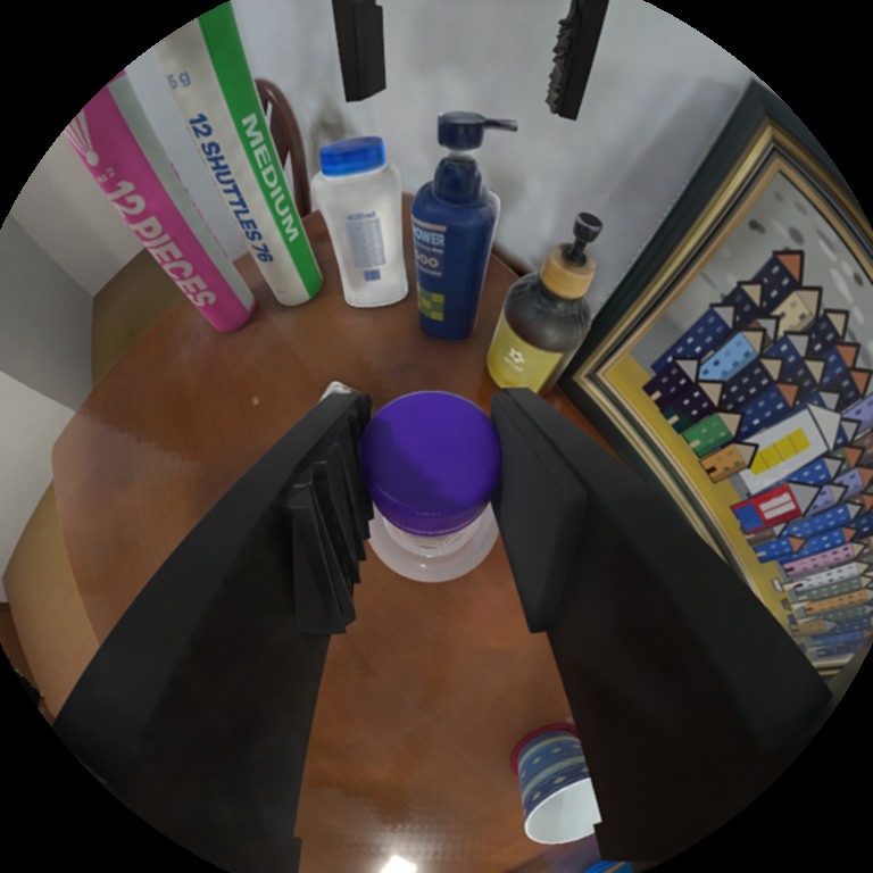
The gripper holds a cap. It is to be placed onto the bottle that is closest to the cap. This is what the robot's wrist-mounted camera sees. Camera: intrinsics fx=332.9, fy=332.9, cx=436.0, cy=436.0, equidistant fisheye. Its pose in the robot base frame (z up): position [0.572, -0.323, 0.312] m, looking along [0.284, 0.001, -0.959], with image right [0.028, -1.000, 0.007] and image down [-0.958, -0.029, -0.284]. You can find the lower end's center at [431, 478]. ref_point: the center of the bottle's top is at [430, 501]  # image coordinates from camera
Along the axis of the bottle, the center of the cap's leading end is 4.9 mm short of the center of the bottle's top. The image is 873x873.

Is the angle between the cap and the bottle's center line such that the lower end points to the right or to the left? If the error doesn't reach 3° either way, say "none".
none
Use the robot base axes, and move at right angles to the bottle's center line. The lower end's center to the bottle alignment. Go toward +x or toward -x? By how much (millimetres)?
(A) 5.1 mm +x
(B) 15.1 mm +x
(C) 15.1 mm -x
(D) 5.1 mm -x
D
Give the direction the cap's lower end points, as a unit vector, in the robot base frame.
[-0.27, -0.01, -0.96]
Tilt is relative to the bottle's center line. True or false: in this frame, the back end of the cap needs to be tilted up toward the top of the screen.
False
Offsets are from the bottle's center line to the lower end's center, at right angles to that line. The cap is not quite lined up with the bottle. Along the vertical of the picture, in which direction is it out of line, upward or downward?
Upward
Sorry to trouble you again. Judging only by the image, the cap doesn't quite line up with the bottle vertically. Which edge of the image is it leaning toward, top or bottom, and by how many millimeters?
Top, 5.1 mm
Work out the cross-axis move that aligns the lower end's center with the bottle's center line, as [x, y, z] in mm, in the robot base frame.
[-5.1, 0.1, 0.0]
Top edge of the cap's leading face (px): [431, 427]
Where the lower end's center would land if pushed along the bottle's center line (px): [431, 481]
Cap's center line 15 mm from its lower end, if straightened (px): [430, 466]
